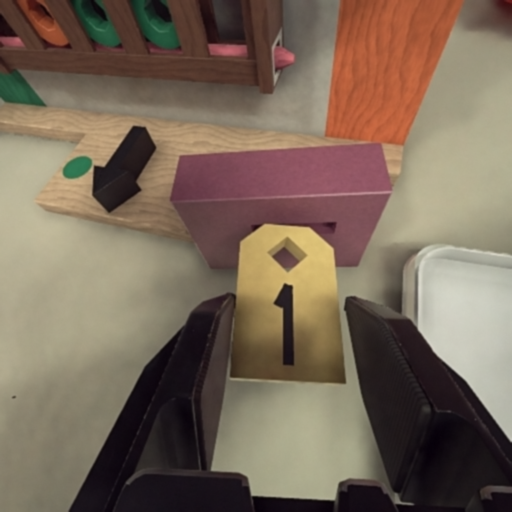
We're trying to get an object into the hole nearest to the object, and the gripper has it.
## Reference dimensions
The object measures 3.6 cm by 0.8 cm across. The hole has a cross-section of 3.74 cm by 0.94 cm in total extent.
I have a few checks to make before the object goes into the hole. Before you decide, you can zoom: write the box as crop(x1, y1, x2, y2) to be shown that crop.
crop(130, 130, 430, 430)
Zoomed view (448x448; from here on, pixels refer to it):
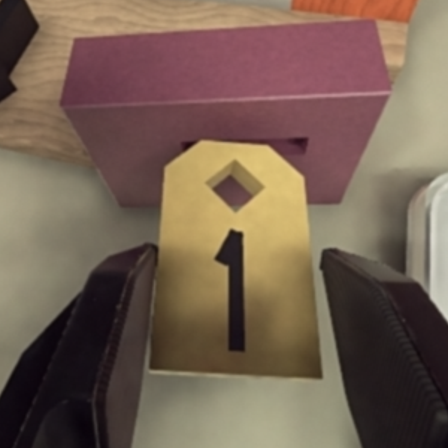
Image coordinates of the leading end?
(232, 150)
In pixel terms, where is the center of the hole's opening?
(243, 148)
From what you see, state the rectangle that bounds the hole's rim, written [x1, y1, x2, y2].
[180, 137, 309, 158]
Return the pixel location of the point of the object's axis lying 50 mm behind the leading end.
(233, 341)
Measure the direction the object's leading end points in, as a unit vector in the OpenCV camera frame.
[0.04, -0.88, 0.47]
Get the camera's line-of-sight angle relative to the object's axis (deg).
57°
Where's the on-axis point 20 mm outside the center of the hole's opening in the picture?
(245, 208)
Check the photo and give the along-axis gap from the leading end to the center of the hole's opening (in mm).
7.4 mm
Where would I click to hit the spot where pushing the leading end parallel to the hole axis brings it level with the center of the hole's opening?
(232, 128)
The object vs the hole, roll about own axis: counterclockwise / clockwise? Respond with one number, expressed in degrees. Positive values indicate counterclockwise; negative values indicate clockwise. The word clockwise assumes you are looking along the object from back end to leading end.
-11
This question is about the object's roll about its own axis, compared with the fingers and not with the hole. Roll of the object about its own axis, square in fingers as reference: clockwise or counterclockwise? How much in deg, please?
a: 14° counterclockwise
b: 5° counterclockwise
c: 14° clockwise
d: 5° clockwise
d
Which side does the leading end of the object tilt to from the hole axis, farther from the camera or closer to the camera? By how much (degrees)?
0°
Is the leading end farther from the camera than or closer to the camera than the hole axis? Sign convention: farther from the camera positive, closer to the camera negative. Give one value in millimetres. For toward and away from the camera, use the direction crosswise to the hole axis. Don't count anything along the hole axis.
-10.6
